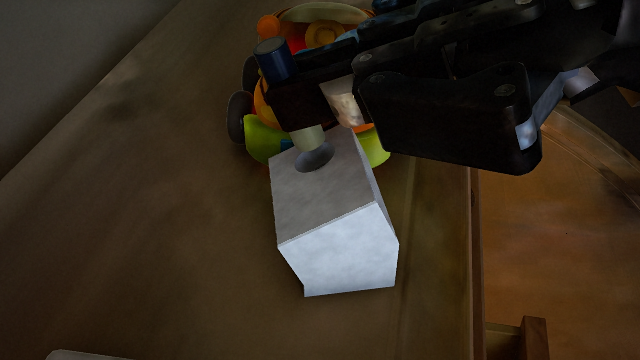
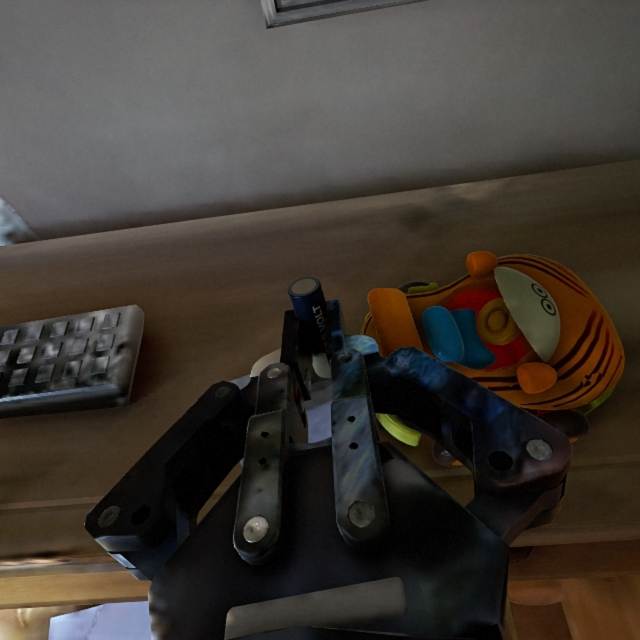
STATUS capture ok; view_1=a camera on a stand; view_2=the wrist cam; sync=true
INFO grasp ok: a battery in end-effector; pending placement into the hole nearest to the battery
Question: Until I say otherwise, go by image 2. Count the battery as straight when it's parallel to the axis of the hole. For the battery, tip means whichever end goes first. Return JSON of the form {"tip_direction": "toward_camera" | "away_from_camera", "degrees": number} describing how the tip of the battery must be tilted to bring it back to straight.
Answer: {"tip_direction": "toward_camera", "degrees": 6}
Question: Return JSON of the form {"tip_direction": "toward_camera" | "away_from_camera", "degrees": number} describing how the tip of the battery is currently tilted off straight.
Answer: {"tip_direction": "away_from_camera", "degrees": 6}
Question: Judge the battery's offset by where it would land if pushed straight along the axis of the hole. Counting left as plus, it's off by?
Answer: -7.1 mm
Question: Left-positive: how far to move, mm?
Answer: 7.1 mm
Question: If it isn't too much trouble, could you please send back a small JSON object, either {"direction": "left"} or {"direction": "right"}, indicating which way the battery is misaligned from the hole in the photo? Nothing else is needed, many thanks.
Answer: {"direction": "right"}
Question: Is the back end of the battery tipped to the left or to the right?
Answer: left
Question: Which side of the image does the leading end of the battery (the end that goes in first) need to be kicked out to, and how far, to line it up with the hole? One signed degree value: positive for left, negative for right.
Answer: 2°
